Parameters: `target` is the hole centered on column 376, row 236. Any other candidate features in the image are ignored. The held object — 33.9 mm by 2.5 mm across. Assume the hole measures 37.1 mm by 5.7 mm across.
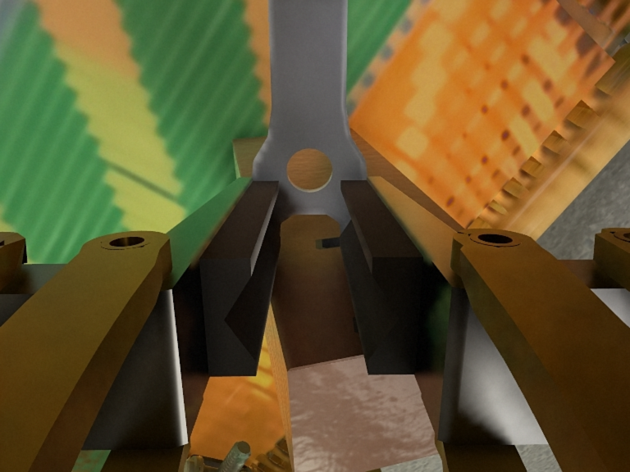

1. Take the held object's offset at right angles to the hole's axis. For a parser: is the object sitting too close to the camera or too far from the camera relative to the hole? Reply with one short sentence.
It is too close to the camera.

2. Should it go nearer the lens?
No

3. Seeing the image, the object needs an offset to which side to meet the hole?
The right

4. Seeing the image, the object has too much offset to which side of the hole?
The left

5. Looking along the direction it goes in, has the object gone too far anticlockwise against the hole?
No
